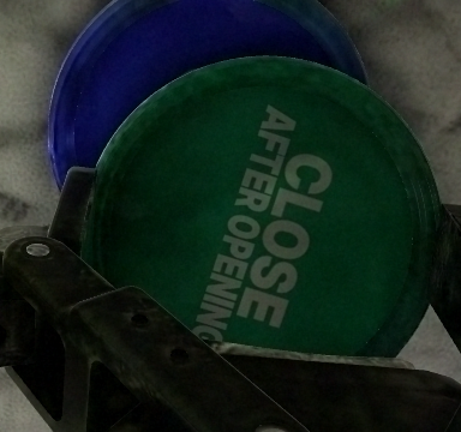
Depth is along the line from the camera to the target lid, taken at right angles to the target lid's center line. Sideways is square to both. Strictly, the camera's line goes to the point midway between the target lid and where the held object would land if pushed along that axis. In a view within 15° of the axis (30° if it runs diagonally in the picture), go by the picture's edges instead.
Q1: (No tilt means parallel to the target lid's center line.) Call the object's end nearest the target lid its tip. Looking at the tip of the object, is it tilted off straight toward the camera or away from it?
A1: Away
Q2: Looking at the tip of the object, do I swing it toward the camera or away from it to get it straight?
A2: Toward
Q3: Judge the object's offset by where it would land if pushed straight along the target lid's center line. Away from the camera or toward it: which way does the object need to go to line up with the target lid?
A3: toward
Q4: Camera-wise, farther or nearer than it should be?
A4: Farther
